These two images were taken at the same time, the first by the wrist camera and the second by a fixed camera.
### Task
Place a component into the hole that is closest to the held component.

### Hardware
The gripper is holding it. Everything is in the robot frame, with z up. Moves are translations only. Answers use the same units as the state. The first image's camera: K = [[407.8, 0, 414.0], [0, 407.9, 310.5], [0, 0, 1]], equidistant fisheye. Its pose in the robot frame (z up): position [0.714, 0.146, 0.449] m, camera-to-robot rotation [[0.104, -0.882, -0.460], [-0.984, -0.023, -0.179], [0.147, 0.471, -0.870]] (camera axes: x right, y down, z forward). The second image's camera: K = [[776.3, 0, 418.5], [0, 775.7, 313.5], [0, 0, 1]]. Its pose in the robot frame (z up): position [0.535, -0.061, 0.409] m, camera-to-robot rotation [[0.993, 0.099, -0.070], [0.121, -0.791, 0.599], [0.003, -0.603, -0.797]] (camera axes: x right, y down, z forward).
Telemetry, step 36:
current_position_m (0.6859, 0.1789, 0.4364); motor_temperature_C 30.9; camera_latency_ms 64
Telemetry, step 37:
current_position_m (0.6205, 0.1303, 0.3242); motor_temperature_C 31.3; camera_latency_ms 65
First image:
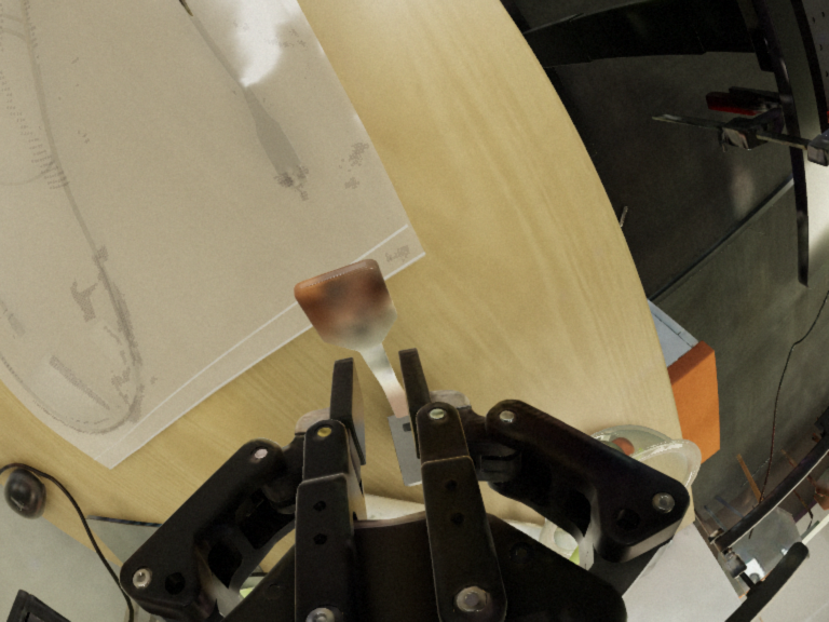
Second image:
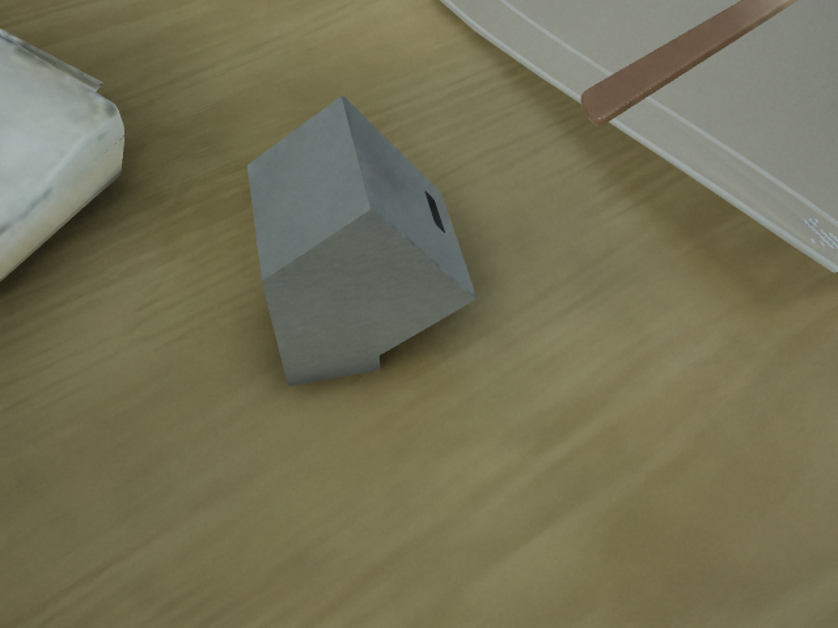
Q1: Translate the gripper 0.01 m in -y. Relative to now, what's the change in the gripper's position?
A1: (0.0000, -0.0100, 0.0000)
